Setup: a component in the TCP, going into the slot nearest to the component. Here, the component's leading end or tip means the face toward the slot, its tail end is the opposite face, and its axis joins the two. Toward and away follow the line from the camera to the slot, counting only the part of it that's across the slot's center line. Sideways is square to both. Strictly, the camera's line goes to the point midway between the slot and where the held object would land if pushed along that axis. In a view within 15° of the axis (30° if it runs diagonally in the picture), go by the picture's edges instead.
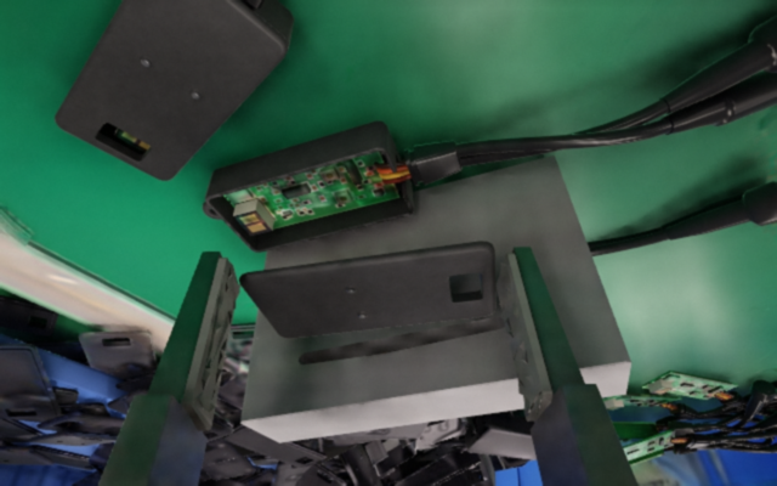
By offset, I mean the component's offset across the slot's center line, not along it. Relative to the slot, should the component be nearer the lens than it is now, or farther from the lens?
Nearer
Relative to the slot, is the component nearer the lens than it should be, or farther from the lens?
Farther
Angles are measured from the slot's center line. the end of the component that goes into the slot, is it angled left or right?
left
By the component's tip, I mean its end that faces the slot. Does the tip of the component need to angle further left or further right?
Further right
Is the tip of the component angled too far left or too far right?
Too far left
